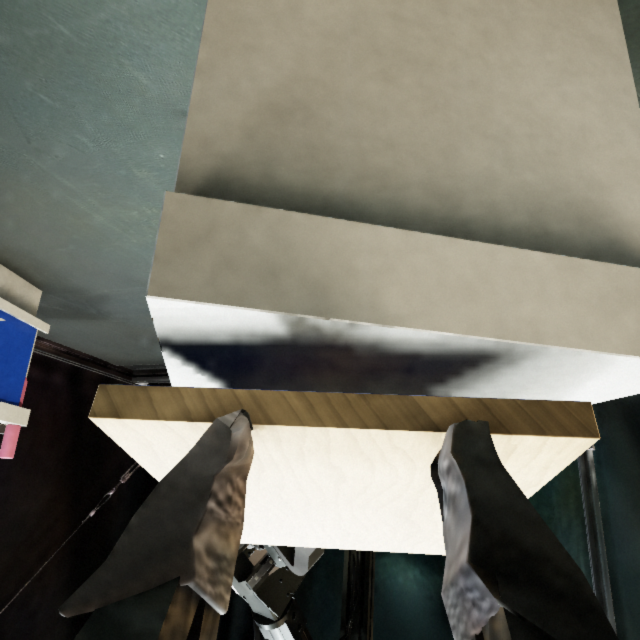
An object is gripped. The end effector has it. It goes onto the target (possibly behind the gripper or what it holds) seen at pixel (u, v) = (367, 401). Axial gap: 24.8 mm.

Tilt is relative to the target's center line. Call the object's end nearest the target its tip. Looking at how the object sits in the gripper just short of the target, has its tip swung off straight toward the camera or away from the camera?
Its tip has swung 14° away from the camera.
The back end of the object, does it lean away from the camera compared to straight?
No
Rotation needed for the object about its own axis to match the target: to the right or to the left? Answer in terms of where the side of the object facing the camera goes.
Right
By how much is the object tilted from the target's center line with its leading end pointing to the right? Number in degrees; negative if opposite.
0
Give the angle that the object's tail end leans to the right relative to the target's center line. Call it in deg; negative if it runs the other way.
0
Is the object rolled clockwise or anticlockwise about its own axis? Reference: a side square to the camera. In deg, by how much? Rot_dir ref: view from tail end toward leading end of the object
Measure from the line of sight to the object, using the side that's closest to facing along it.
Anticlockwise, 1°
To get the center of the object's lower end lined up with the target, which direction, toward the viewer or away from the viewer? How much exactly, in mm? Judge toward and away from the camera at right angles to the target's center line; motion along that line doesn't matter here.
Away, 1.2 mm
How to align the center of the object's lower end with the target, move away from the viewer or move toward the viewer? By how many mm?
Away, 1.2 mm
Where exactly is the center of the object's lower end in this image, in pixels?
(339, 485)
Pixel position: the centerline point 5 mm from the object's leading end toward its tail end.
(339, 503)
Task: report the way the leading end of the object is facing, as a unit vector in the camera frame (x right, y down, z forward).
[0.06, -0.83, 0.55]
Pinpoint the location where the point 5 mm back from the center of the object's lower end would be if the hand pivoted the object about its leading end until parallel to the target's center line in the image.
(339, 504)
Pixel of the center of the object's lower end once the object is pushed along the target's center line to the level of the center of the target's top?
(342, 399)
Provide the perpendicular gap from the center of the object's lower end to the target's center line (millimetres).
7.4 mm
